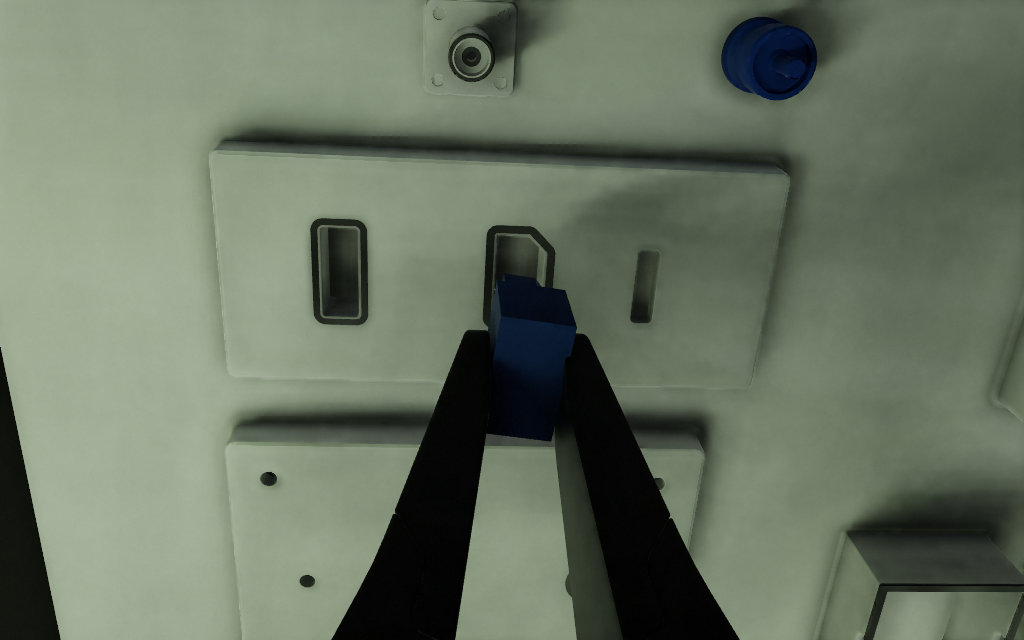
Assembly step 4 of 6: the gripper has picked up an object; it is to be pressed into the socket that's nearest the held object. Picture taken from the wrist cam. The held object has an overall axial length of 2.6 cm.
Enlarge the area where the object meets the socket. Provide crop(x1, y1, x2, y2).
crop(360, 190, 620, 450)
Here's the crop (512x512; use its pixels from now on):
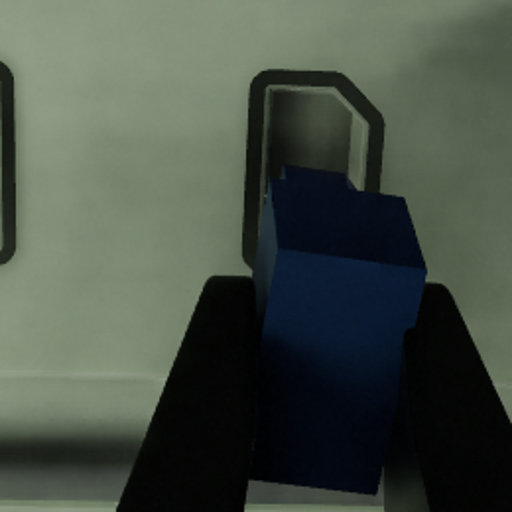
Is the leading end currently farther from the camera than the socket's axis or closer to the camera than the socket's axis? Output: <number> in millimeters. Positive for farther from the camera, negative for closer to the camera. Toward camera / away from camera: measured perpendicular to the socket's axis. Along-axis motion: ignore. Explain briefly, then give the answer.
Leading end at (309, 250), socket at (313, 174)
Gap along the axis ≈ 19.0 mm
Pushed straight in, it lands at (297, 179)
Its miss has a component of 1.5 px farther from the camera
Scale that way ≈ 8.75 px/mm
Offset = 1.5 / 8.75 = 0.2 mm
Answer: 0.2
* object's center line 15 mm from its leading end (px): (319, 317)
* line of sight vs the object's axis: 23 degrees
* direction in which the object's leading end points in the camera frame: [-0.06, -0.40, 0.92]
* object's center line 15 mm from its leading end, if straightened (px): (320, 319)
